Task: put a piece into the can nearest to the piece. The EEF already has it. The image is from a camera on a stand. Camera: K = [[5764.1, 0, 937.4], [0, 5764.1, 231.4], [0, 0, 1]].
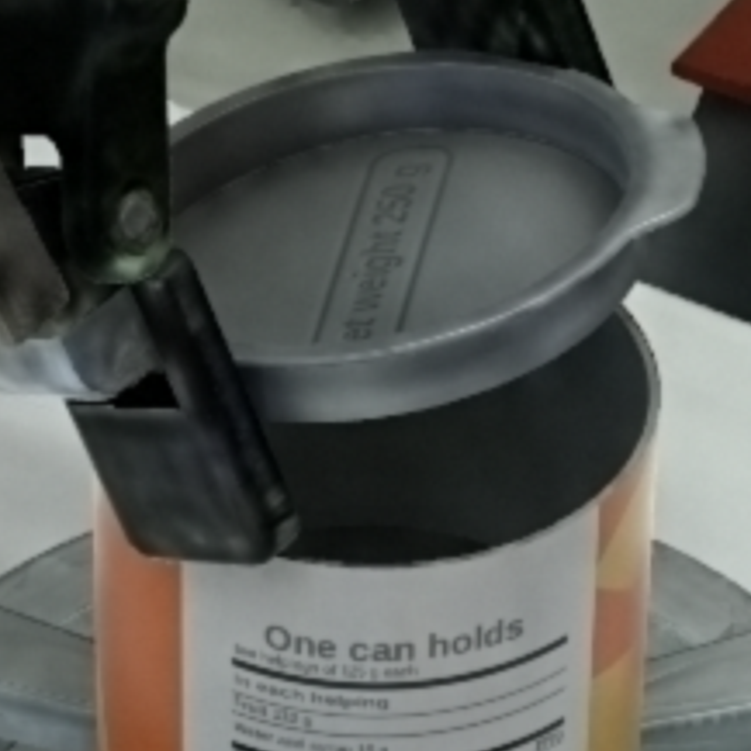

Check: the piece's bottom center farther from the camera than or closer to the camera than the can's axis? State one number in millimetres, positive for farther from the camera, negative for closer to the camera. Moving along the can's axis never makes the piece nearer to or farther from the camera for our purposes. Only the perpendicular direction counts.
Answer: +0.9

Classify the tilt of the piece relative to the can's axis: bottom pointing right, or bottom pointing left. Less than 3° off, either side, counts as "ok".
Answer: right

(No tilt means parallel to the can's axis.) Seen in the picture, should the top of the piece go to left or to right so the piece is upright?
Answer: right

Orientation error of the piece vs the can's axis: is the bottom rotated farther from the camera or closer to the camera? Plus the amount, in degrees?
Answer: closer, 7°

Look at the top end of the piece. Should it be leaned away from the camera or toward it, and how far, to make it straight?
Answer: Toward the camera, 7 degrees

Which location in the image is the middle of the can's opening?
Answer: [377, 386]

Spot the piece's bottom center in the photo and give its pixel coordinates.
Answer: [382, 271]

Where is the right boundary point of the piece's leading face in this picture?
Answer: [649, 232]

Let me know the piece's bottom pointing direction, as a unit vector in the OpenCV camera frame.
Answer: [0.13, 0.85, 0.52]

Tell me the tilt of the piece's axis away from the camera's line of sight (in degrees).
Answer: 59°

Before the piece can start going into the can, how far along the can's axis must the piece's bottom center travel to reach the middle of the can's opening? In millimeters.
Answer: 15.8 mm

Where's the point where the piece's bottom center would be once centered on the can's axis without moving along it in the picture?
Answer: [379, 276]

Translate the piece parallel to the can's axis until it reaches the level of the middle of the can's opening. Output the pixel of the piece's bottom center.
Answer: [380, 381]
